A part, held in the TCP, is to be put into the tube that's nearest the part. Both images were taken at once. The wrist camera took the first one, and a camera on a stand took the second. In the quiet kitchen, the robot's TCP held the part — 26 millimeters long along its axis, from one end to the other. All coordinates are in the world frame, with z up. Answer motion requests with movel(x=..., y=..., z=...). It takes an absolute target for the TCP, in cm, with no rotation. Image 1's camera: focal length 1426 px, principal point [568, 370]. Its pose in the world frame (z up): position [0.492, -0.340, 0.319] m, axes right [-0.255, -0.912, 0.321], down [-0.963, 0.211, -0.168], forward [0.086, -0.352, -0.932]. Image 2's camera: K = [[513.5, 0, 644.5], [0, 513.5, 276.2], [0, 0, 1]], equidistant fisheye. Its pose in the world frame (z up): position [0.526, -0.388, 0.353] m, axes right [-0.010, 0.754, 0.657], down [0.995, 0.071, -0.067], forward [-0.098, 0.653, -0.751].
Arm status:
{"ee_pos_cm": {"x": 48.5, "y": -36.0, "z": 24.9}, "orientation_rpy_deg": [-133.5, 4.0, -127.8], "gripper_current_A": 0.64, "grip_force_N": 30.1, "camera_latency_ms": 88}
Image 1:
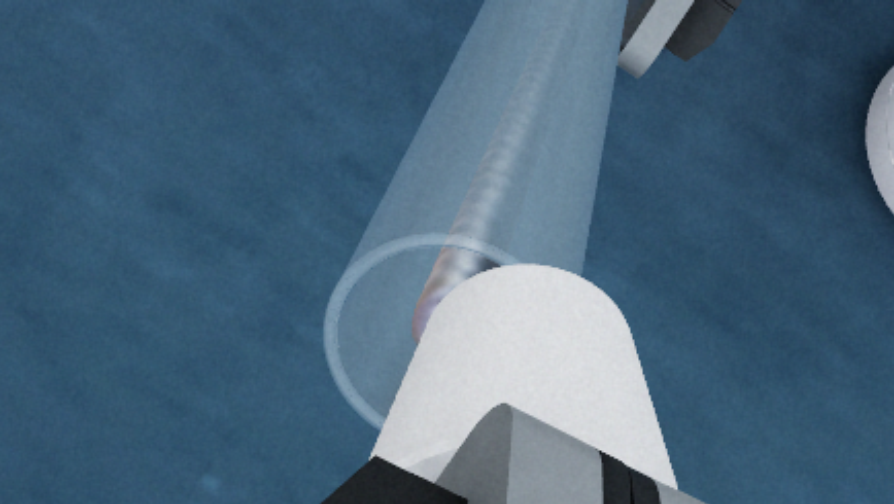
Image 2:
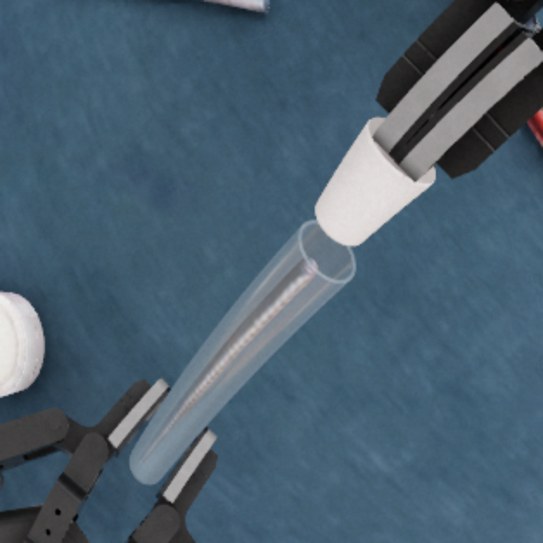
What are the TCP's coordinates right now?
{"x": 48.5, "y": -36.0, "z": 24.9}

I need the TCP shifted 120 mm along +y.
movel(x=48.5, y=-24.0, z=24.9)

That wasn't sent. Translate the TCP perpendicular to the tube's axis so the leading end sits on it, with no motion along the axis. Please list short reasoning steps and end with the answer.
Now at {"x": 48.5, "y": -36.0, "z": 24.9}
Move by {"x": -0.5, "y": 0.8, "z": -0.9}
x: 48.5 - 0.5 = 48.0
y: -36.0 + 0.8 = -35.2
z: 24.9 - 0.9 = 24.0
Answer: movel(x=48.0, y=-35.2, z=24.0)
